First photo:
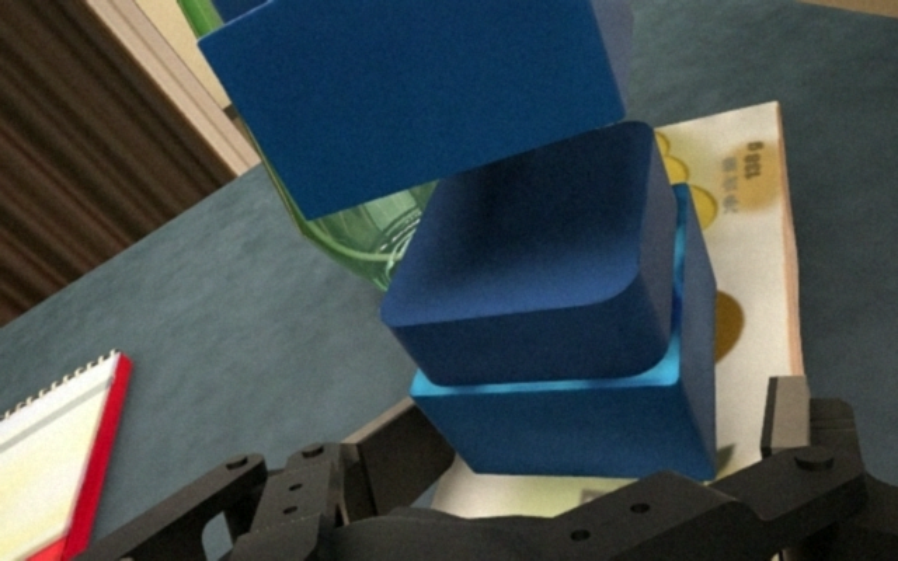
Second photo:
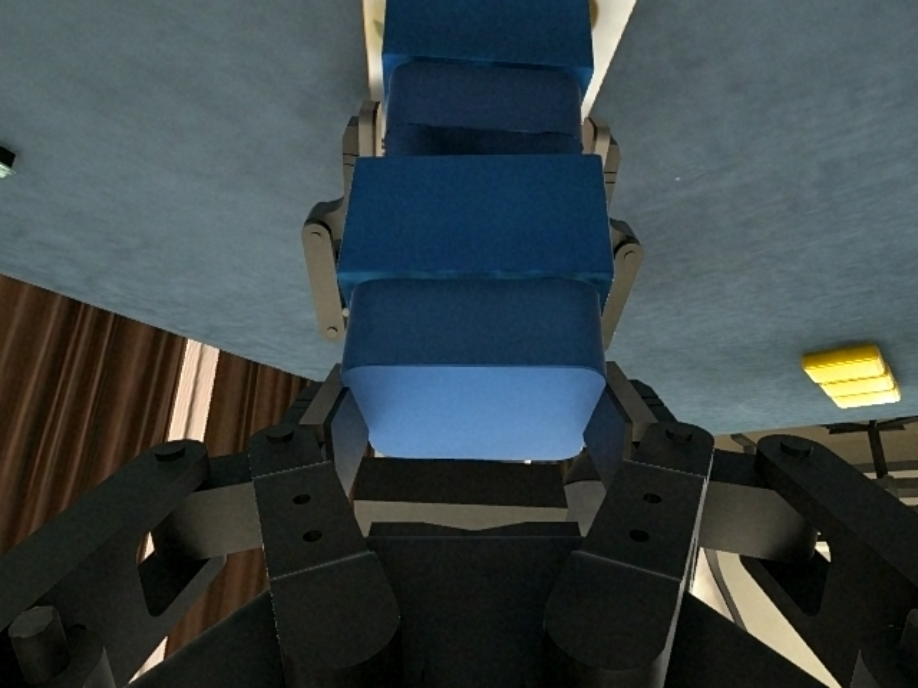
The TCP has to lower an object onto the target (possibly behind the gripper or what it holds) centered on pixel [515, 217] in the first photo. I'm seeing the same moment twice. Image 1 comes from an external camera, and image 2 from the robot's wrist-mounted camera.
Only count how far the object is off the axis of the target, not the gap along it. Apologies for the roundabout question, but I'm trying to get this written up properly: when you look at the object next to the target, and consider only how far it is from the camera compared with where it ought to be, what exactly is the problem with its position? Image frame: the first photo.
It's too far from the camera

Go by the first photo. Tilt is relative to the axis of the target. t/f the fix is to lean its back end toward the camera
true

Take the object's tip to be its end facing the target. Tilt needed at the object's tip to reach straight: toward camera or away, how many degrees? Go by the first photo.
Away, 9°

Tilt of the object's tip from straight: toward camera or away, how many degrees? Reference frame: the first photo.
Toward, 9°

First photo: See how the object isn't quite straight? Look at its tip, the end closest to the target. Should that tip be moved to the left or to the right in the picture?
Right

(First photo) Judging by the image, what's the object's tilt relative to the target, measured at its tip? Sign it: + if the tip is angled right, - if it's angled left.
-3°

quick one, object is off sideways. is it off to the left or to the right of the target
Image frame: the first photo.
to the right

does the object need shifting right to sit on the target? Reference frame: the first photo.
no
